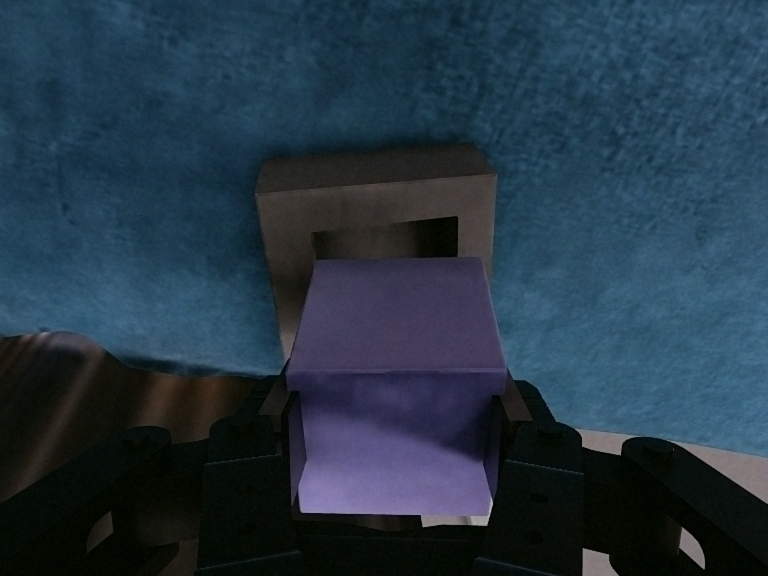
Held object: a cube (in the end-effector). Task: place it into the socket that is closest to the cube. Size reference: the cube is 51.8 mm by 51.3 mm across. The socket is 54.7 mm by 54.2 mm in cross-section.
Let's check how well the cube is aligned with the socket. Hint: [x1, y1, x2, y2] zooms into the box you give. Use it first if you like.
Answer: [170, 30, 610, 470]
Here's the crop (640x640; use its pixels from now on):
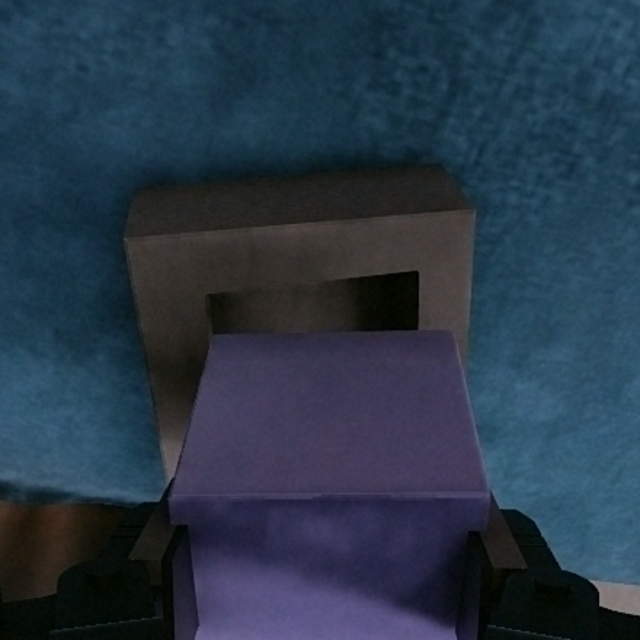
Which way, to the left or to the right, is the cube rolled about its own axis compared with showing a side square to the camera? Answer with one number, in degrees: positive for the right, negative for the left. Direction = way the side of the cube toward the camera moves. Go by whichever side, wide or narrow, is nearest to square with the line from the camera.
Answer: -2
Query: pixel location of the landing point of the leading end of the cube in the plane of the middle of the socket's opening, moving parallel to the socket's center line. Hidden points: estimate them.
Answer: (314, 355)
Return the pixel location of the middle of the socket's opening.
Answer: (314, 375)
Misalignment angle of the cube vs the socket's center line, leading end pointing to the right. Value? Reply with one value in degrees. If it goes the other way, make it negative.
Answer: 8
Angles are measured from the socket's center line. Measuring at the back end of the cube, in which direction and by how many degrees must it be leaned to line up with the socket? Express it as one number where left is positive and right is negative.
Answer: -8°
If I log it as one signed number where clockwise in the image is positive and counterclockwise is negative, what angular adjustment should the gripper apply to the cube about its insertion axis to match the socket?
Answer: -2°
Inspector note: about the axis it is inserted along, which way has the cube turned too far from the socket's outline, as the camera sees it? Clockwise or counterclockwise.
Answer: clockwise
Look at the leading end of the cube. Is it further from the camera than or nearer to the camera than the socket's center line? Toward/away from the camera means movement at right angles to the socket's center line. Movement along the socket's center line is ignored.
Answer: Nearer
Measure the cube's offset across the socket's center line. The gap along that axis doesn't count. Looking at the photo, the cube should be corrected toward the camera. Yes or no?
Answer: No
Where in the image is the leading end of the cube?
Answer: (330, 429)
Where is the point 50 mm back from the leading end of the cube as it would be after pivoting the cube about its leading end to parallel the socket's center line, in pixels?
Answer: (365, 596)
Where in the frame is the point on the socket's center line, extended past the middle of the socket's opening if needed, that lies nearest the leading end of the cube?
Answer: (330, 451)
